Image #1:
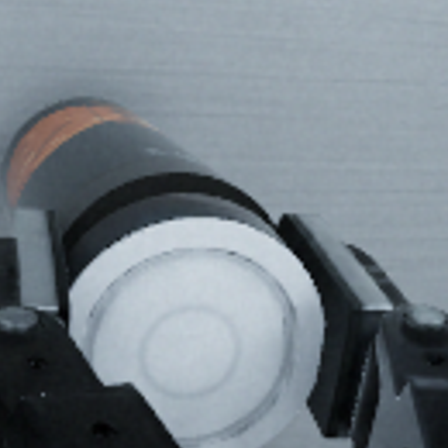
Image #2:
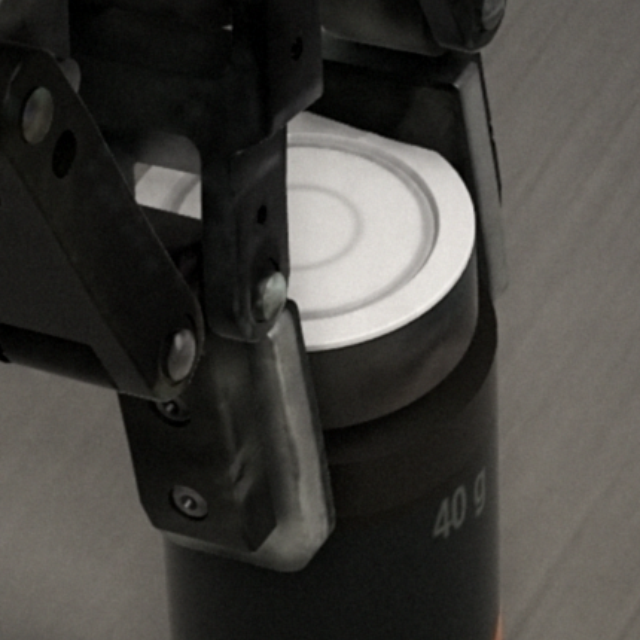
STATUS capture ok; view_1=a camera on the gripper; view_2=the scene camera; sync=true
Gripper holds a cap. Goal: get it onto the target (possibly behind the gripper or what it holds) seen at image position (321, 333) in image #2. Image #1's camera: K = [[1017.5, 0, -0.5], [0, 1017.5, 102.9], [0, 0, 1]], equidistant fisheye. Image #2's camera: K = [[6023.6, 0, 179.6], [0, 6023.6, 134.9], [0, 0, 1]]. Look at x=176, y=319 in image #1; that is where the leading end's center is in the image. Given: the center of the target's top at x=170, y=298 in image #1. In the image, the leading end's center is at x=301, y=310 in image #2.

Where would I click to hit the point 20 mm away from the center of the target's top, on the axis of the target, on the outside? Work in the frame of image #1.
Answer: x=203, y=345

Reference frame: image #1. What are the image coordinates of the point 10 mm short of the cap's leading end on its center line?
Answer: x=187, y=345

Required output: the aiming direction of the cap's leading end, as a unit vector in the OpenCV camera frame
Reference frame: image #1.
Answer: [0.00, -0.19, 0.98]

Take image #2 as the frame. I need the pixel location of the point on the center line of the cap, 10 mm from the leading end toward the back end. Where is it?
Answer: x=297, y=245

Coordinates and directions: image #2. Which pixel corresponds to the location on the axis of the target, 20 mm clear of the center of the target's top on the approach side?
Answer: x=315, y=212

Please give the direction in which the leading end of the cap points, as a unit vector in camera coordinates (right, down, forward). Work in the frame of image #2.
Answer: [0.06, 0.76, 0.65]

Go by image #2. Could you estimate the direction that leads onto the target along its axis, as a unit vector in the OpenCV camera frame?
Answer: [0.05, 0.70, 0.71]

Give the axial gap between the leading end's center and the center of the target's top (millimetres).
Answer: 3 mm

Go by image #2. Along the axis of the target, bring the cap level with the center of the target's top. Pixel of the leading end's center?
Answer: x=302, y=329

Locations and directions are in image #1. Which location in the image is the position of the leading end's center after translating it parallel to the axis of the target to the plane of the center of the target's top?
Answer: x=171, y=312

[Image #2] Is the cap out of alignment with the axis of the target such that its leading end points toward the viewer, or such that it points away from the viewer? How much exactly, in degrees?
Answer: Toward, 5 deg

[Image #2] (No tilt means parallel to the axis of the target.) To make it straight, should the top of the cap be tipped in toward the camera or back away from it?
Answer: It should be tipped 5 degrees in toward the camera.

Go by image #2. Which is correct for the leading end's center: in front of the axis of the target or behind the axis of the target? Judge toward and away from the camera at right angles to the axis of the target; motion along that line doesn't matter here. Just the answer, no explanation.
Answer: Behind

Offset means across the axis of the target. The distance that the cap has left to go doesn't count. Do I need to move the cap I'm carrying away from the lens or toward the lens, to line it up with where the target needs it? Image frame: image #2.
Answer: I need to move it toward the lens.

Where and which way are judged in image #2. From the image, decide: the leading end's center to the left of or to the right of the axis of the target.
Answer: Left

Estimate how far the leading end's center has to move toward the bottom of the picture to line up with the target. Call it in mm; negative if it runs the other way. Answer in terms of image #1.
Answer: -2
